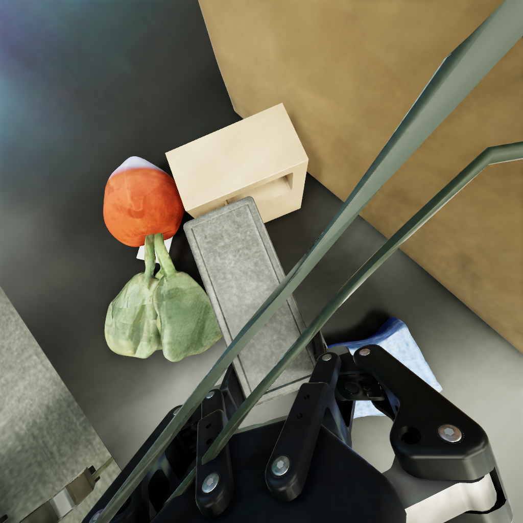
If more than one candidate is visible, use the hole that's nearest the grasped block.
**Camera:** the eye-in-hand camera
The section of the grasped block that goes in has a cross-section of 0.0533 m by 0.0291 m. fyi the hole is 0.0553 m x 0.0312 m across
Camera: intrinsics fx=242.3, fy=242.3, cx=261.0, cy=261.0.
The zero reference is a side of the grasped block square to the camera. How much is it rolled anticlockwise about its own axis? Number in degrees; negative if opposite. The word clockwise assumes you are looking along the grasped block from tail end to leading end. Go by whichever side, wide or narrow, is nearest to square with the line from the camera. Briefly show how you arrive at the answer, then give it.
Across its leading end, its midline runs from [189, 228] to [253, 201]
Square to the camera, that would run from [188, 227] to [253, 203]
So it's rolled about 7° anticlockwise
=> 7
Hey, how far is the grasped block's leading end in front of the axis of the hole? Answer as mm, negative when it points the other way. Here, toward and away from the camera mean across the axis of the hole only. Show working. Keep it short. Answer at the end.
Leading end at [221, 215], hole at [260, 195]
Gap along the axis ≈ 7.1 mm
Pushed straight in, it lands at [218, 206]
Its miss has a component of 5.1 px toward the viewer
Scale that way ≈ 0.56 px/mm
Offset = 5.1 / 0.56 = 9.1 mm
=> 9.1
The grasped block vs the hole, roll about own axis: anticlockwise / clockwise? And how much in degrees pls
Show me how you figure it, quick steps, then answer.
Across its leading end, its midline runs from [189, 228] to [253, 201]
Matched to the hole, that would run from [189, 228] to [253, 201]
So it's rolled about 0°
=> 0°
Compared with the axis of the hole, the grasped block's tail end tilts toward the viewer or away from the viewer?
Away
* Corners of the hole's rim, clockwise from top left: [222, 201], [293, 171], [292, 190], [232, 215]
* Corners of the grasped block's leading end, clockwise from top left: [182, 223], [250, 194], [255, 207], [196, 232]
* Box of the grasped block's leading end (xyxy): [182, 194, 255, 232]
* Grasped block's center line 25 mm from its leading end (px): [233, 245]
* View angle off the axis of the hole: 66°
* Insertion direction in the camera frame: [-0.36, -0.92, 0.17]
